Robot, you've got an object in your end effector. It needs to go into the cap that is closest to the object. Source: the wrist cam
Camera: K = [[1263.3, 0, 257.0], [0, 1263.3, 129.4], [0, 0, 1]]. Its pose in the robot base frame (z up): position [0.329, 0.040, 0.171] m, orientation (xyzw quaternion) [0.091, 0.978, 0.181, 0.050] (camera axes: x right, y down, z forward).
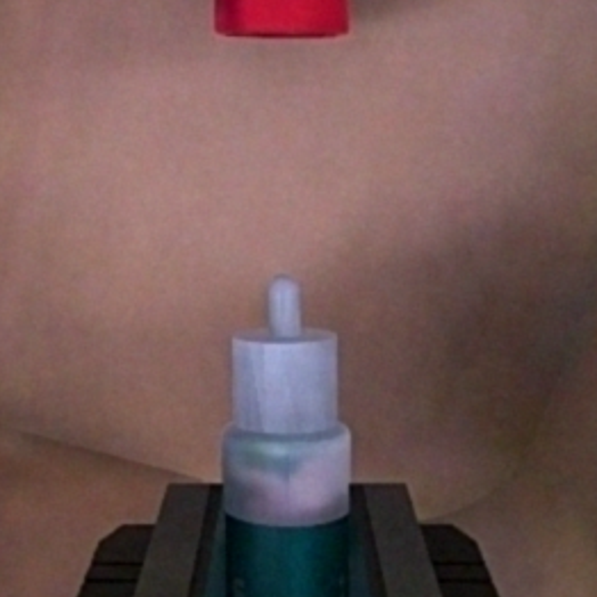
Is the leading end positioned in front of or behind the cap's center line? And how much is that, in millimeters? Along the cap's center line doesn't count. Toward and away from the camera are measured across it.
Can't tell exactly from this view: somewhere between 19.0 mm in front and 5.0 mm behind. A closer look or another angle would help.
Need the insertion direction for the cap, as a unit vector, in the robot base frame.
[-0.16, -0.93, -0.34]
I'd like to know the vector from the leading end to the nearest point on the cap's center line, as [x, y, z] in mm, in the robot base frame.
[0.3, 0.5, -1.6]
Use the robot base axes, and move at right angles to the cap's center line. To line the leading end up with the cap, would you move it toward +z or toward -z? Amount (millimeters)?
Can't tell exactly from this view: somewhere between 7.0 mm -z and 11.0 mm +z. A closer look or another angle would help.
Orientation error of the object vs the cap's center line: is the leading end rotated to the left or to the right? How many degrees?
0 deg
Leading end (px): [283, 273]
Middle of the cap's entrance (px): [282, 34]
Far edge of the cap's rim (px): [282, 37]
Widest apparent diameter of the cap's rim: 115 px
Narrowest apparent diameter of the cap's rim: 6 px
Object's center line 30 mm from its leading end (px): [286, 528]
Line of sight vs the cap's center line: 87 deg
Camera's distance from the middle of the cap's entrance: 15.0 cm
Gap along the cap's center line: 28.2 mm
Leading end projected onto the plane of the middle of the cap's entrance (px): [283, 34]
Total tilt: 2 deg
